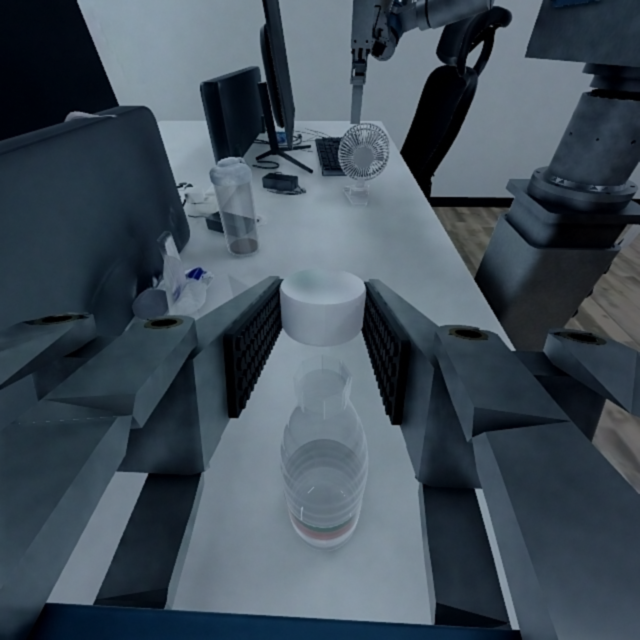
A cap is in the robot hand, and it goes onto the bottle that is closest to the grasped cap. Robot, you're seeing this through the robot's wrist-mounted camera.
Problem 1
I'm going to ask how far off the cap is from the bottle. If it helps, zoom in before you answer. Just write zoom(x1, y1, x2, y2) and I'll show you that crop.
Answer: zoom(250, 240, 450, 440)
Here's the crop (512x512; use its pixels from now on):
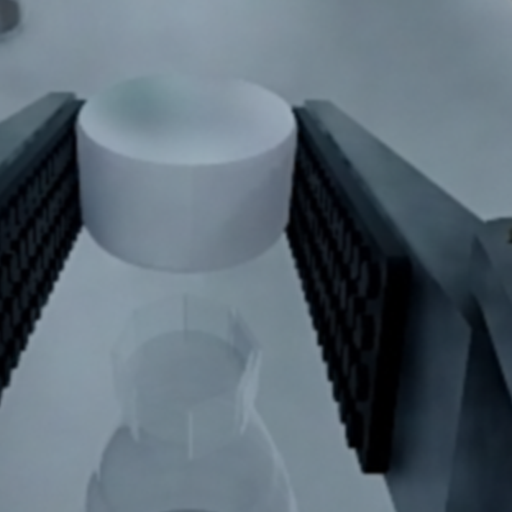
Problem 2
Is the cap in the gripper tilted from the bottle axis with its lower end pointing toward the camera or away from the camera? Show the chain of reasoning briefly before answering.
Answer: If it were straight, the cap would be seen about 47° from end-on
It's seen about 58° from end-on
Its back end leans 58 - 47 = 11° away from the camera, so its lower end points toward the camera
Final answer: Toward
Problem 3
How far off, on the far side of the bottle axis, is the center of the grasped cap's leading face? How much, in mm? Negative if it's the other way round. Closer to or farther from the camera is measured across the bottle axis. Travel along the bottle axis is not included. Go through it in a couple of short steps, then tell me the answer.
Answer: Lower end at (184, 217), bottle at (185, 349)
Gap along the axis ≈ 30.5 mm
Pushed straight on, it lands at (184, 336)
Its miss has a component of 12.8 px away from the camera
Scale that way ≈ 4.29 px/mm
Offset = 12.8 / 4.29 = 3.0 mm
Final answer: +3.0
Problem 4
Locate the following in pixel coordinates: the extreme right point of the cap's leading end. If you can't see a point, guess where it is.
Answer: (285, 219)
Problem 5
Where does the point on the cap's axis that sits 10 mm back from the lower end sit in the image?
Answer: (185, 163)
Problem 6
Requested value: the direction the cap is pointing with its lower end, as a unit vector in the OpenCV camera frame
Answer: [-0.02, 0.86, 0.52]
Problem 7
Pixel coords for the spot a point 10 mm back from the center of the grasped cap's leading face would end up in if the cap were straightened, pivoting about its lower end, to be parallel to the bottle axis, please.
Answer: (184, 170)
